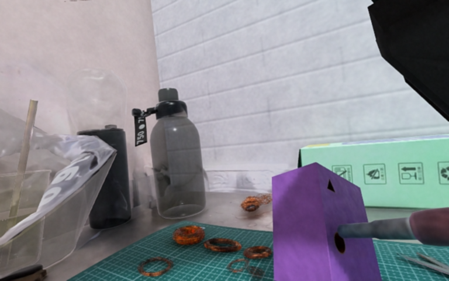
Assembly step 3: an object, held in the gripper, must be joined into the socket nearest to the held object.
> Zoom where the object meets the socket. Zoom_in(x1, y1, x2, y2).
zoom_in(310, 171, 420, 281)
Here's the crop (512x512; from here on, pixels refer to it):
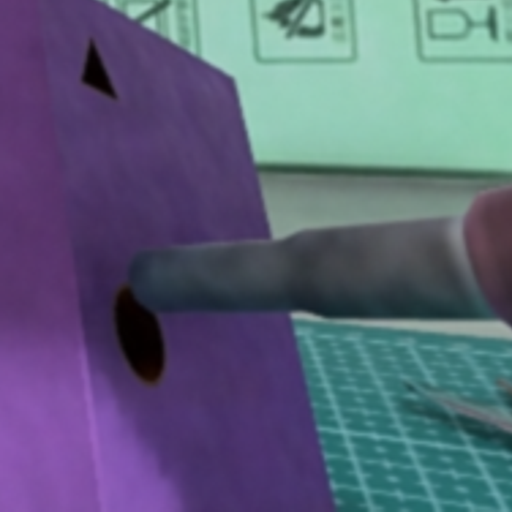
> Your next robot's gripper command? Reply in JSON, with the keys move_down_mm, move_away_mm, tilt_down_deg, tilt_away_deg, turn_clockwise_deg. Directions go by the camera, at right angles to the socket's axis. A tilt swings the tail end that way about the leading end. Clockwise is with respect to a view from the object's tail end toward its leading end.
{"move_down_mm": 5.1, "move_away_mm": 4.0, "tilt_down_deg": -3, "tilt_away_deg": -1, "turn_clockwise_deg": 0}
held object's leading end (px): [140, 281]
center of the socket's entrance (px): [139, 333]
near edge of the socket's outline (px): [118, 335]
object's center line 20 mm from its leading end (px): [354, 272]
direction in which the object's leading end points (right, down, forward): [-0.63, 0.32, 0.71]
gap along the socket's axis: 3.5 mm
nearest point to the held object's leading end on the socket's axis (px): [171, 331]
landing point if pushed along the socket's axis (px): [108, 284]
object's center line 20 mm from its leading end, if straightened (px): [349, 261]
